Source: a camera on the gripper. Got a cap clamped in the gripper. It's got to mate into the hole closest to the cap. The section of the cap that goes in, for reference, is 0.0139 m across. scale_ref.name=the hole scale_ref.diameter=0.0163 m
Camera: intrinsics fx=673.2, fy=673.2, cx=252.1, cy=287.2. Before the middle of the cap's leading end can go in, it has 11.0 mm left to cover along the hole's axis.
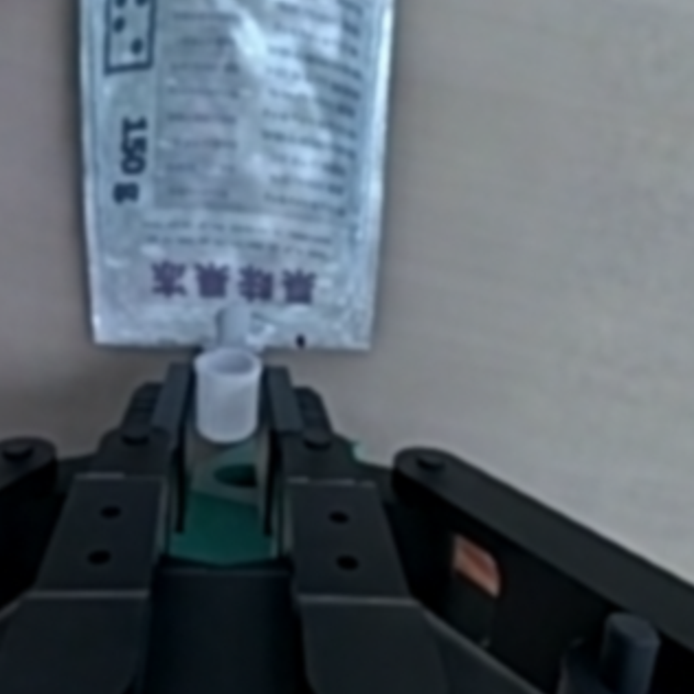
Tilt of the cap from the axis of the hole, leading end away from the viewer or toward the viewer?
Away
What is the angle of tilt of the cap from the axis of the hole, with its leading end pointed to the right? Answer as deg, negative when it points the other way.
0
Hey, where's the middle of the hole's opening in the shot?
(247, 475)
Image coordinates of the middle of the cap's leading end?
(225, 428)
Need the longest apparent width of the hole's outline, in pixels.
70
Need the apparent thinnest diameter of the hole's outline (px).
25
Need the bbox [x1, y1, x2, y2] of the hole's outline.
[212, 463, 282, 488]
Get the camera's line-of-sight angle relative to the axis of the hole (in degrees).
70
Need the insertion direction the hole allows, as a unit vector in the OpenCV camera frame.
[-0.03, 1.00, 0.07]
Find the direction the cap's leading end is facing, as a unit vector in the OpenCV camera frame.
[-0.04, 0.95, 0.32]
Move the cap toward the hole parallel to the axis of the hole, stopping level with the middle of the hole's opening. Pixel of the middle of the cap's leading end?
(224, 475)
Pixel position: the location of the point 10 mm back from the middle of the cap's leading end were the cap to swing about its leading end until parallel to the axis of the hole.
(227, 386)
